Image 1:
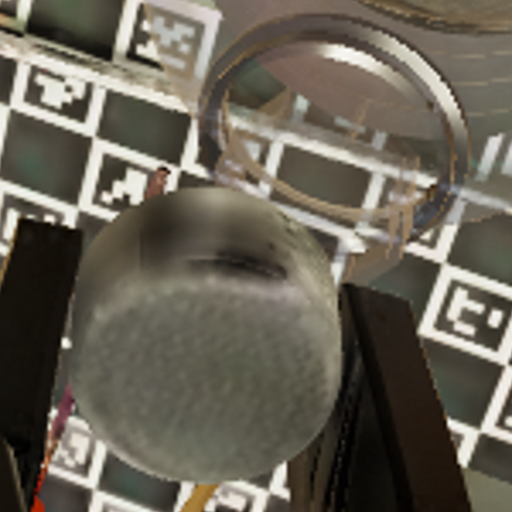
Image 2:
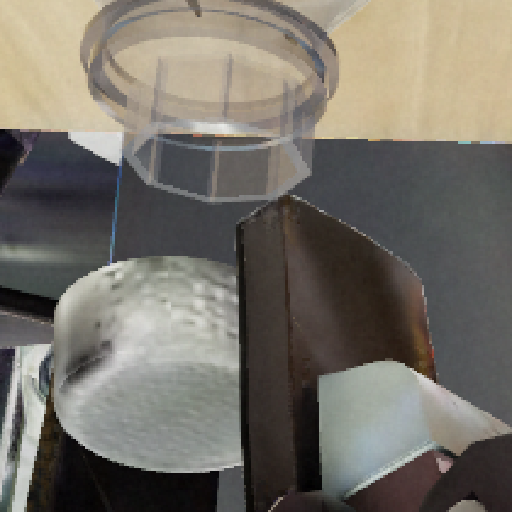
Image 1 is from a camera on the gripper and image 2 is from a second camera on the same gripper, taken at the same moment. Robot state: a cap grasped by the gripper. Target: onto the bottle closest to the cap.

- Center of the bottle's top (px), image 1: (308, 215)
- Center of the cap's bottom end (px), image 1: (205, 303)
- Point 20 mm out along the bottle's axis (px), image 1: (261, 329)
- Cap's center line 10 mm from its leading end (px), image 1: (205, 366)
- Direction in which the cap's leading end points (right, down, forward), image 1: [0.01, -0.47, 0.88]
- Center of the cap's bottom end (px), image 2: (175, 327)
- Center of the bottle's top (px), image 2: (216, 162)
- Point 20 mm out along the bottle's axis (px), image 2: (199, 331)
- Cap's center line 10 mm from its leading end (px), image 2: (173, 406)
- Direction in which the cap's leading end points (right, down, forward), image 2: [-0.01, -0.77, 0.64]
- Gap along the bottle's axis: 17.9 mm
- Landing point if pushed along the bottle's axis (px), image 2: (191, 181)
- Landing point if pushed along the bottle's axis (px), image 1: (250, 203)

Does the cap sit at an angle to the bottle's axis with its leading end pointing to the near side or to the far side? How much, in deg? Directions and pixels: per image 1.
Far side, 6°

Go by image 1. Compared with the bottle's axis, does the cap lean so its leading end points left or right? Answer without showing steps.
Left

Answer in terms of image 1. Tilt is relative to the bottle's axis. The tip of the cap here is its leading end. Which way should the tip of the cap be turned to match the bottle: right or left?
Right

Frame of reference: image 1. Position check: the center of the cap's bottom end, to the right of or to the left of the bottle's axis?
Left

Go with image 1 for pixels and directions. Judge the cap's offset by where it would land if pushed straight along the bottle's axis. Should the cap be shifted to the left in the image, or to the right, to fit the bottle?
It should be shifted to the right.

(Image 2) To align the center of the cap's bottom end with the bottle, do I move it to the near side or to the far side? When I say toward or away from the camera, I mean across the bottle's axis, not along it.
Near side

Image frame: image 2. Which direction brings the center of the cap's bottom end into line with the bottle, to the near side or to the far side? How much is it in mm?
Near side, 5.6 mm

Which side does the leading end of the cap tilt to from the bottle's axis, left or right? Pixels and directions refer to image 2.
Left

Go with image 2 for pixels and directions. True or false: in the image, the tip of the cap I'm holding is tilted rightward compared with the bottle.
False
